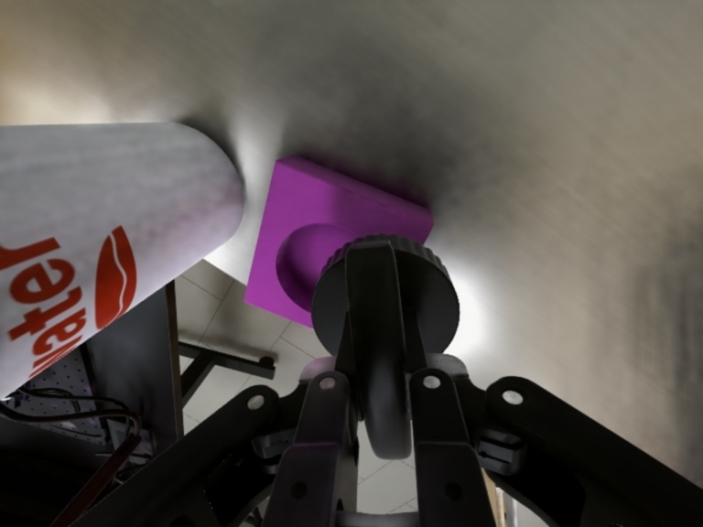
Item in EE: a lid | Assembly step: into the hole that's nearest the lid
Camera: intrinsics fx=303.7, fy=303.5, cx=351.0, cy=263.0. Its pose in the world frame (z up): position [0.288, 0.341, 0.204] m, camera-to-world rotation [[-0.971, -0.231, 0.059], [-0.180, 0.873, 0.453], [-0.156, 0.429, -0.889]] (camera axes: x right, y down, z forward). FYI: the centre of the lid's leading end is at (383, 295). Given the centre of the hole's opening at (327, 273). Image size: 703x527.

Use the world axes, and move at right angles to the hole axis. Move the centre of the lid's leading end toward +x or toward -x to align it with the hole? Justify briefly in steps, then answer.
Move to the right ≈ -34.8 mm, along [-1.00, 0.08, 0.00]
Move away from the viewer ≈ 18.1 mm, along [0.08, 1.00, 0.00]
x: -34.8 × -1.0 + 18.1 × 0.08 = 36.2 mm
=> +x
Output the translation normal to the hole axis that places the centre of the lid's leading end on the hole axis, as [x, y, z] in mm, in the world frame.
[36.2, 15.1, 0.0]
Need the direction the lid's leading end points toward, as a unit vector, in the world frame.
[0.05, 0.06, -1.00]
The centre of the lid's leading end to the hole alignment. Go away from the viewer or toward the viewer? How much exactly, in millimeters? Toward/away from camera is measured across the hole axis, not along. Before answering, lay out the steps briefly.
Leading end at (383, 295), hole at (327, 273)
Gap along the axis ≈ 35.1 mm
Pushed straight in, it lands at (386, 266)
Its miss has a component of 24.9 px toward the viewer
Scale that way ≈ 1.38 px/mm
Offset = 24.9 / 1.38 = 18.0 mm
=> away, 18.0 mm
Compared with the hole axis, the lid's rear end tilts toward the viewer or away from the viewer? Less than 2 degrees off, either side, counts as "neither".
toward
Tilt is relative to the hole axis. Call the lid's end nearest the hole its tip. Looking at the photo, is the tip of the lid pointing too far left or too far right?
It's pointing too far left.
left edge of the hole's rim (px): (276, 257)
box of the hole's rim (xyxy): [276, 223, 380, 317]
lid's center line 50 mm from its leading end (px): (383, 360)
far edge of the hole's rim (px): (316, 315)
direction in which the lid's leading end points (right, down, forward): [0.09, -0.38, 0.92]
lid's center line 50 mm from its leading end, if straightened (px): (374, 365)
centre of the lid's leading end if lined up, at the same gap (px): (312, 302)
